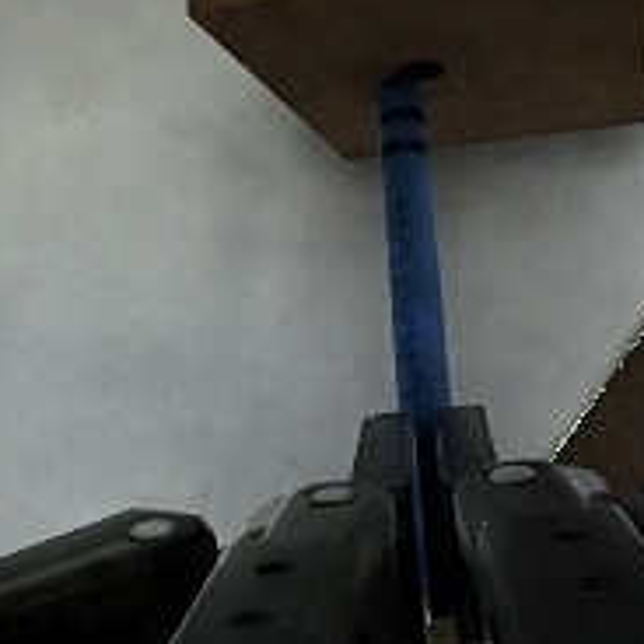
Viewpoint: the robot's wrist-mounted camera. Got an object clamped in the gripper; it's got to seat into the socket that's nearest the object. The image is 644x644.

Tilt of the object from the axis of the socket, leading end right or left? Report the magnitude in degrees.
left, 1°

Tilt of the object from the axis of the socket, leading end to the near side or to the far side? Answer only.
far side

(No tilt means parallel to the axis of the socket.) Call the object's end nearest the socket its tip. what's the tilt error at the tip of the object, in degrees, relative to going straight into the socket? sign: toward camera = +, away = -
-10°

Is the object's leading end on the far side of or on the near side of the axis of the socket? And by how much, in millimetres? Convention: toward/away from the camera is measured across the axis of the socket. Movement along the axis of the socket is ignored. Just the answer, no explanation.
far side, 0.3 mm

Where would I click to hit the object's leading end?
(399,86)

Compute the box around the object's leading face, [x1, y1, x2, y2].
[377, 74, 421, 97]

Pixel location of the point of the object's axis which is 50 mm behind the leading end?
(422,378)

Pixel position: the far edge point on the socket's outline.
(419,80)

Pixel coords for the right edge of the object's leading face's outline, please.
(421,84)

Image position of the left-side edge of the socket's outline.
(391,73)

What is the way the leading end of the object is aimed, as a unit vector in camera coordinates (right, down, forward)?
[-0.08, -0.92, 0.38]

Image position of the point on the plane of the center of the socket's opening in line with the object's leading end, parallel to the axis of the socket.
(398,73)
